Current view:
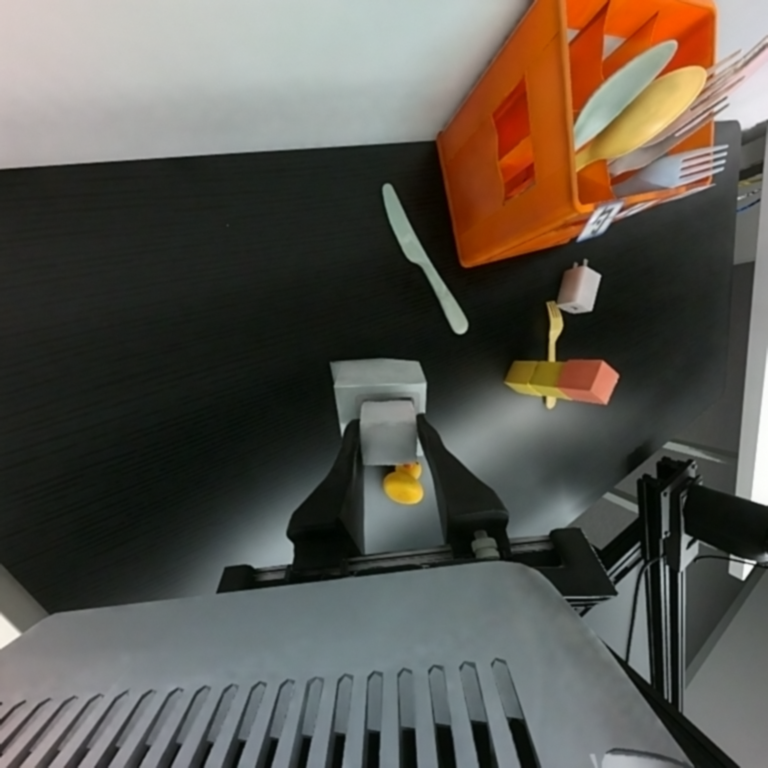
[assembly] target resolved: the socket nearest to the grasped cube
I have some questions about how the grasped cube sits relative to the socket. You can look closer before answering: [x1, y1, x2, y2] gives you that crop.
[320, 380, 420, 480]
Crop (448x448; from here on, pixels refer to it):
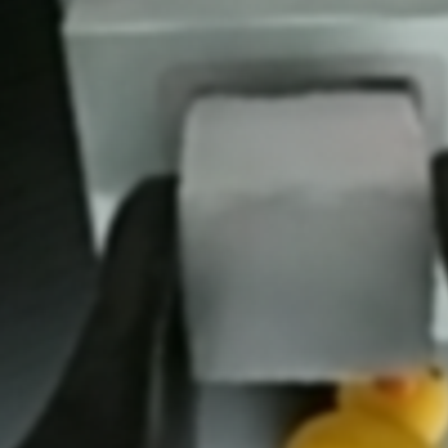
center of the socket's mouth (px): (305, 176)
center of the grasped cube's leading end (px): (300, 185)
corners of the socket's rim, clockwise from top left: (180, 84), (422, 73), (418, 259), (198, 268)
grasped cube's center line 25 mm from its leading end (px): (304, 279)
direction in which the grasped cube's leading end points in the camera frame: [-0.01, -0.35, 0.94]
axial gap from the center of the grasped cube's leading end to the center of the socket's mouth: 4.9 mm
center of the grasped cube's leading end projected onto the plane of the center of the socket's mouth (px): (299, 166)
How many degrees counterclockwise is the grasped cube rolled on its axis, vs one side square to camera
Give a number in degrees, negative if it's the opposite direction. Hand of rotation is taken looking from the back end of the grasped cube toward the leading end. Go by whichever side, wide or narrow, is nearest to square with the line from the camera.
-1
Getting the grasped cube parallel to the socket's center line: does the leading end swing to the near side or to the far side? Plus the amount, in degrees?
near side, 7 degrees
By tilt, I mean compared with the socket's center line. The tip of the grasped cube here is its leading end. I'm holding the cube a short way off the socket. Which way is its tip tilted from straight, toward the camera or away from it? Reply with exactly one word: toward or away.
away
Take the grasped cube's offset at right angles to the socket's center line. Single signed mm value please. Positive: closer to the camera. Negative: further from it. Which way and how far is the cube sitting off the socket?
1.8
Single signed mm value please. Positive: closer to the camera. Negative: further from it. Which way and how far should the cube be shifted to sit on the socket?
-1.8
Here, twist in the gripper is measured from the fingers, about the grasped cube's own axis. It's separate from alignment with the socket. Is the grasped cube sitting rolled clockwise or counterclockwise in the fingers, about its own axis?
clockwise
